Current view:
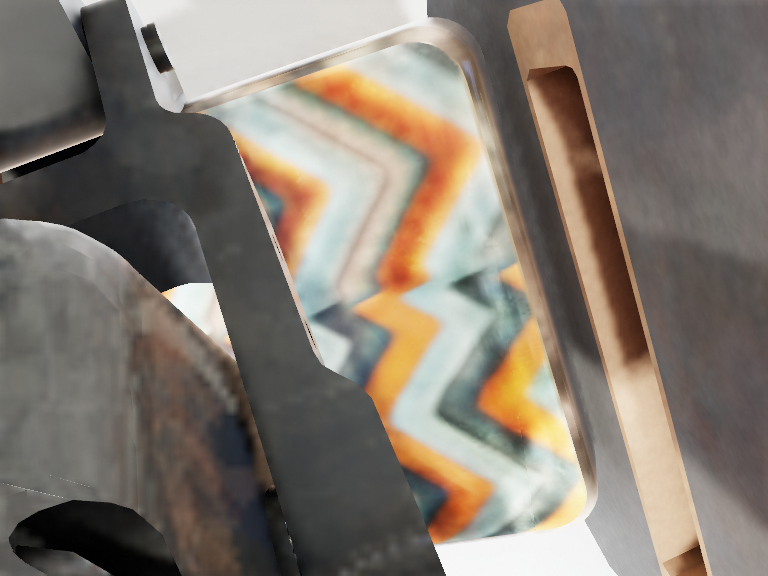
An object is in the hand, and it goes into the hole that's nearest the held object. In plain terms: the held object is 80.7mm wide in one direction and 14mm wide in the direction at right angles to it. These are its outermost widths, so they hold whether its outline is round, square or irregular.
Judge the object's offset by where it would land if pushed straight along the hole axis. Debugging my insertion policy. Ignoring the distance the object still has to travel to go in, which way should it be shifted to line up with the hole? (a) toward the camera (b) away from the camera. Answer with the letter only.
a
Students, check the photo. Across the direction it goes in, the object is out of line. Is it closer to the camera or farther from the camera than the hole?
Farther
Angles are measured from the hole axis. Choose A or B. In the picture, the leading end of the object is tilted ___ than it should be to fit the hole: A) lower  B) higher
A
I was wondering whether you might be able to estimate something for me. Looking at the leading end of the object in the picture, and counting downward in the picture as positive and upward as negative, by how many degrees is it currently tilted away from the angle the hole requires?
+11°
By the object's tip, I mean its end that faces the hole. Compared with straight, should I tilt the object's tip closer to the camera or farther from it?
Farther from the camera.
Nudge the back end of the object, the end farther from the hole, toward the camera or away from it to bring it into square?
Toward the camera
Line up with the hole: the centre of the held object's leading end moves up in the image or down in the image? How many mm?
14.9 mm down
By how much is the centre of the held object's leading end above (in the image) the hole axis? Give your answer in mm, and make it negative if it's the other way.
14.9
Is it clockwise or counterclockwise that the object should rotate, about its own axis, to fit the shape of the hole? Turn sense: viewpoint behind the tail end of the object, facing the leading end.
counterclockwise
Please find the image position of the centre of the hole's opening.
(626, 361)
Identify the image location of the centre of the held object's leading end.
(543, 281)
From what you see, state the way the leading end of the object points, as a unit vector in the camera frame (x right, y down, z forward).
[0.93, -0.22, -0.30]
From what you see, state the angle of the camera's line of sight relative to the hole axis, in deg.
69
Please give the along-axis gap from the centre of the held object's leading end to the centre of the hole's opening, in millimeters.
3.5
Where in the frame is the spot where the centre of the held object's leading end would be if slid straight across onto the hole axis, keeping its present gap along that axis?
(603, 371)
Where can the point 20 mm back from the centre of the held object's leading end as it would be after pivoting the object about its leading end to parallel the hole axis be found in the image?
(419, 333)
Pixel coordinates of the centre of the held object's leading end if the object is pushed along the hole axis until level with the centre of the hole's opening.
(564, 272)
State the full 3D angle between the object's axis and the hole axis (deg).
26
